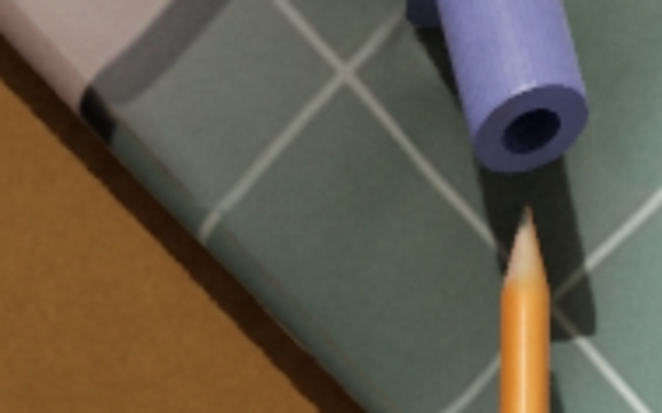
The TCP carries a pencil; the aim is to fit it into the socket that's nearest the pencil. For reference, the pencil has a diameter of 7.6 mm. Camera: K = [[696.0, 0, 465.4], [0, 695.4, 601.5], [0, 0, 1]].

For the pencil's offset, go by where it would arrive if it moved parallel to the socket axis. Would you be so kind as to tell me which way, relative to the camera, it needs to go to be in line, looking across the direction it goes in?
Toward the camera
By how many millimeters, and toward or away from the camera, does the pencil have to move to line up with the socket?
5.1 mm toward the camera.
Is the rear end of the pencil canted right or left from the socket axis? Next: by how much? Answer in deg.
14° left
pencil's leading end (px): (526, 203)
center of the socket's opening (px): (530, 132)
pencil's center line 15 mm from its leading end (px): (525, 301)
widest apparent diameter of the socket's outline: 63 px
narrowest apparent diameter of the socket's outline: 38 px
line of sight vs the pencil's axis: 61°
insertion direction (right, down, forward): [-0.24, -0.97, 0.04]
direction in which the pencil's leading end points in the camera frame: [0.01, -1.00, -0.01]
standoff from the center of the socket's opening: 7.0 mm
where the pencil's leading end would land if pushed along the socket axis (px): (515, 161)
